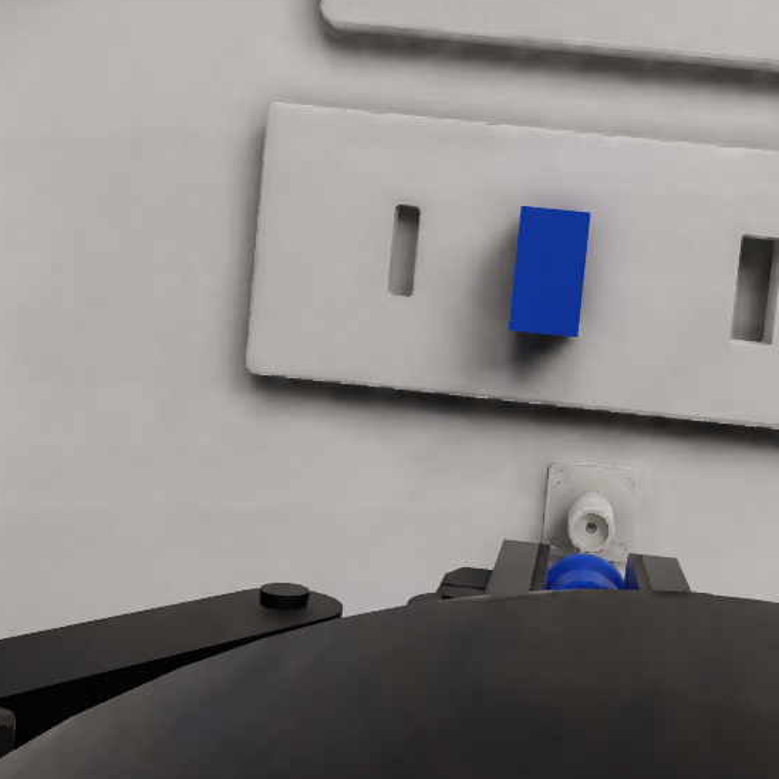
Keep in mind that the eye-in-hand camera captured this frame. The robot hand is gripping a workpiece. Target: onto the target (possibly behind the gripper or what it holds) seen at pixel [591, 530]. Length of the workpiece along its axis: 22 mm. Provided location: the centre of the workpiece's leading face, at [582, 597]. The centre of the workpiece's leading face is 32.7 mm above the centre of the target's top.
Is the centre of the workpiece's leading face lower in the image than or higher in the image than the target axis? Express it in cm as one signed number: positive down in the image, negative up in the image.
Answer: 0.28
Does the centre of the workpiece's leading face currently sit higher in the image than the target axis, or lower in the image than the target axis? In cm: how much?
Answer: lower, 0.28 cm
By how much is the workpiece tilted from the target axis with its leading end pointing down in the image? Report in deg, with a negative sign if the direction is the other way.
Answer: 0
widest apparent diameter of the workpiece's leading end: 92 px
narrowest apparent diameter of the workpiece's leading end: 89 px
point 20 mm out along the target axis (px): [592, 558]
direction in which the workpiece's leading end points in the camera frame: [0.03, -0.06, 1.00]
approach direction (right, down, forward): [0.04, -0.06, 1.00]
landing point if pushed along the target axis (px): [582, 546]
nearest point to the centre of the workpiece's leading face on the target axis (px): [592, 579]
